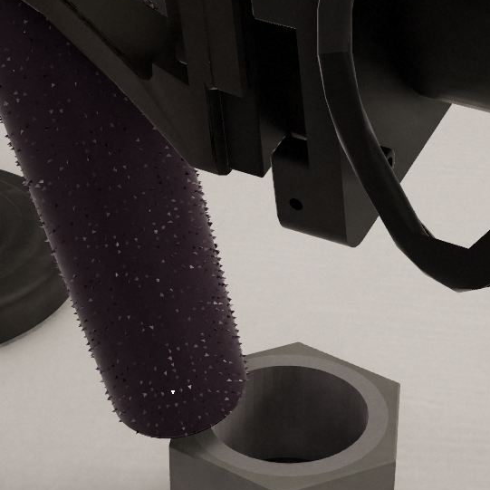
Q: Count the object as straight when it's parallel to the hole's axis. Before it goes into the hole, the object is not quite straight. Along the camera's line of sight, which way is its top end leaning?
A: Toward the camera
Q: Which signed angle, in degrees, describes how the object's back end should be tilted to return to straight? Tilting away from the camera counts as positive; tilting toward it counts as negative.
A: +9°
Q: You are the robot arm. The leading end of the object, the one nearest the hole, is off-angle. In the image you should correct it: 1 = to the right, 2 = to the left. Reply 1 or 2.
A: 2
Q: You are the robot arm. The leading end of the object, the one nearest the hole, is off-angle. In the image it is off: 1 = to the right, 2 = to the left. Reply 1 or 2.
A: 1
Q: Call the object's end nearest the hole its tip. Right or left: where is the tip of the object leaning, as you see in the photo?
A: right
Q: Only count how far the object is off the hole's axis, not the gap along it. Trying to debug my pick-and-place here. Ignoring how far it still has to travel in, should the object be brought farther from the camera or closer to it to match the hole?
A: Farther
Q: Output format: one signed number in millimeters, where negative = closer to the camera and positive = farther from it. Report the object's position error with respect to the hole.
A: -0.7
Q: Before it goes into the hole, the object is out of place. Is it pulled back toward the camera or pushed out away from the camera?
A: Pulled back
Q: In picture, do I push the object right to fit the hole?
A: Yes
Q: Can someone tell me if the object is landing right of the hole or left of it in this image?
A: It's landing left of it.
